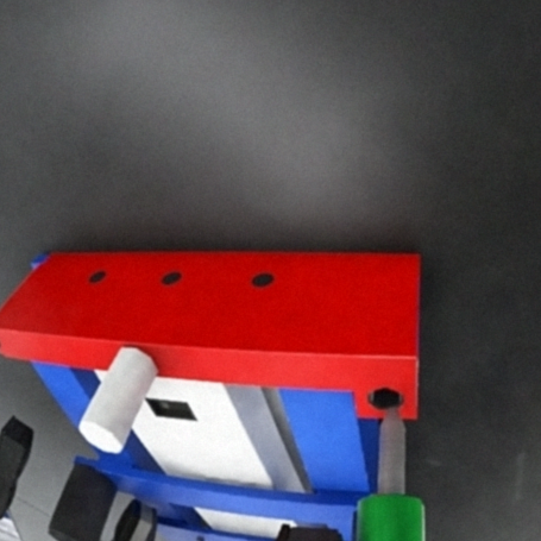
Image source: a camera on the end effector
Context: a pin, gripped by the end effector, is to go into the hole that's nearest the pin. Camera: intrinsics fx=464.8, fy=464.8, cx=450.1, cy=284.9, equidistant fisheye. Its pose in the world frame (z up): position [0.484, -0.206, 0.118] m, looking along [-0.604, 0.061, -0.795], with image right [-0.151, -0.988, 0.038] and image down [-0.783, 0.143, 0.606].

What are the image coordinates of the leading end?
[393, 409]
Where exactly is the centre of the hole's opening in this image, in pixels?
[385, 400]
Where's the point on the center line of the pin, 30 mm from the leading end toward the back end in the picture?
[391, 526]
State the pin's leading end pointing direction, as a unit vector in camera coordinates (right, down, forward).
[-0.04, -0.72, 0.69]
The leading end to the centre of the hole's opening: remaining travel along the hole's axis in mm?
3.1 mm
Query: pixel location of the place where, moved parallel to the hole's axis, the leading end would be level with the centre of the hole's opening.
[393, 400]
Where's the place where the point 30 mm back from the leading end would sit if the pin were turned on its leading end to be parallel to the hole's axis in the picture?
[387, 519]
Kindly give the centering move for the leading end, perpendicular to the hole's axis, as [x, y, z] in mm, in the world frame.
[0.4, 2.0, 0.0]
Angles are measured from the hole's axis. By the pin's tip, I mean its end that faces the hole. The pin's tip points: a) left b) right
a
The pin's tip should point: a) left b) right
b
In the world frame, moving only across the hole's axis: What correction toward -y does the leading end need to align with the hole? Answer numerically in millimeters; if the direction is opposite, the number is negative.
-2.0
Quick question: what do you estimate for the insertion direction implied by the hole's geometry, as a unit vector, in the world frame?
[0.00, 0.00, -1.00]
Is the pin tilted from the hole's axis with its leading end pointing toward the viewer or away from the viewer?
toward
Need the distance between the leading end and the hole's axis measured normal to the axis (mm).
2.1 mm
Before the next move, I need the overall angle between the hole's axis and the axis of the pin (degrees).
9 deg
